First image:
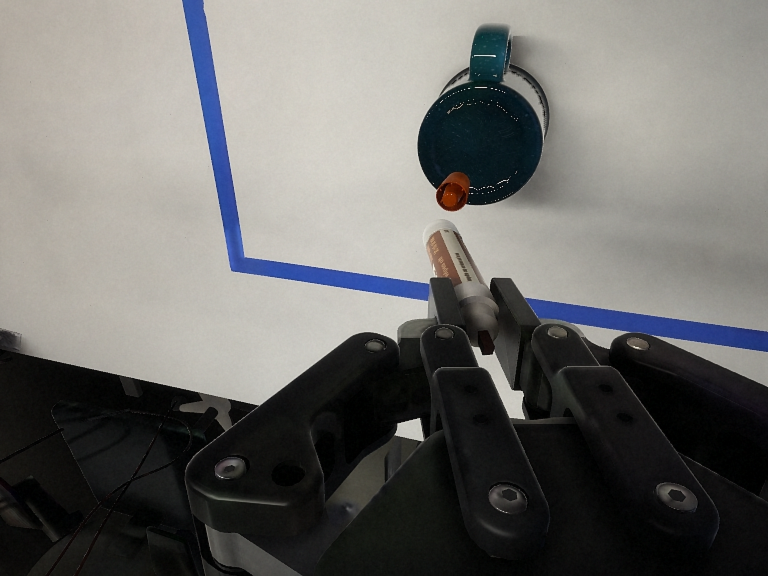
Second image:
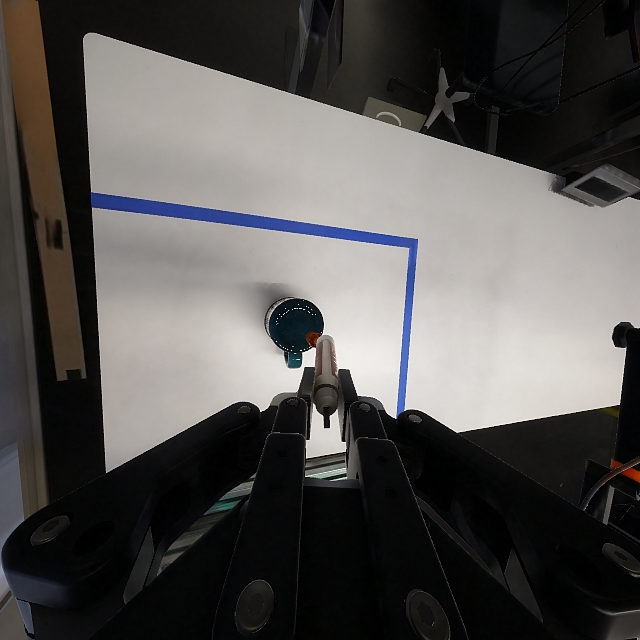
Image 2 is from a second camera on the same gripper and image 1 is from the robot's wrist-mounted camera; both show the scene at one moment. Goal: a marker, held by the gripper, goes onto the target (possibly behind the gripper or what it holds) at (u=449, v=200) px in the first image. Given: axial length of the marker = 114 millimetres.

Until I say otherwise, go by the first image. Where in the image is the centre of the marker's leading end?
[440, 236]
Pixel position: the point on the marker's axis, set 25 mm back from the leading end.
[447, 252]
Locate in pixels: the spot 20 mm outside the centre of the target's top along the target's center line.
[443, 213]
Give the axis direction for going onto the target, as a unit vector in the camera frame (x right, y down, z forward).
[0.28, -0.50, 0.82]
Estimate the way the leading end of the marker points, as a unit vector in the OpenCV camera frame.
[-0.02, -0.39, 0.92]
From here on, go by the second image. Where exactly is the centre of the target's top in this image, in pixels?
[317, 341]
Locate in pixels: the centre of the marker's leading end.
[325, 343]
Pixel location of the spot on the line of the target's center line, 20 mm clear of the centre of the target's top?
[322, 344]
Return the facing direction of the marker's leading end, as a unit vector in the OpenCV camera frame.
[0.02, -0.22, 0.97]
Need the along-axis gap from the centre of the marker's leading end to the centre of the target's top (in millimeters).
37.3 mm
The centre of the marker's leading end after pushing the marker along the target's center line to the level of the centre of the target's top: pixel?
[315, 337]
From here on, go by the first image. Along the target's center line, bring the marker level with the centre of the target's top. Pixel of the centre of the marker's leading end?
[452, 208]
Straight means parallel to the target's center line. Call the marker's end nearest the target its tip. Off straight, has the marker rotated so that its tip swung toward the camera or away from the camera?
Away from the camera
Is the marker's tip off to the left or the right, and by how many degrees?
The left, 13.1°
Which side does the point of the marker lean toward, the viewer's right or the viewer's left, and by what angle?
The viewer's left, 13.1°
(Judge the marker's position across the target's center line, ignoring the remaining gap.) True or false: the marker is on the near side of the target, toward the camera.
False
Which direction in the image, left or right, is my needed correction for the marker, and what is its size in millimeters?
Left, 3.2 mm
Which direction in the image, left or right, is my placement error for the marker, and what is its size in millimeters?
Right, 3.2 mm
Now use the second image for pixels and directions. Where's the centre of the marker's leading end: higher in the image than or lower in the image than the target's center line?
higher
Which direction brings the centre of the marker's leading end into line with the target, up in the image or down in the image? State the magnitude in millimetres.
down, 5.0 mm
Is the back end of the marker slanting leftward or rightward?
It slants leftward.
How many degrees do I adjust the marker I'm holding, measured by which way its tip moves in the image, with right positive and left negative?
-17.1°
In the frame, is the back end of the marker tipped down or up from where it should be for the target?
down
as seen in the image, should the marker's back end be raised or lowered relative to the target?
it should be raised.
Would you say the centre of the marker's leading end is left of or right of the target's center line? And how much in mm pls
left, 1.5 mm
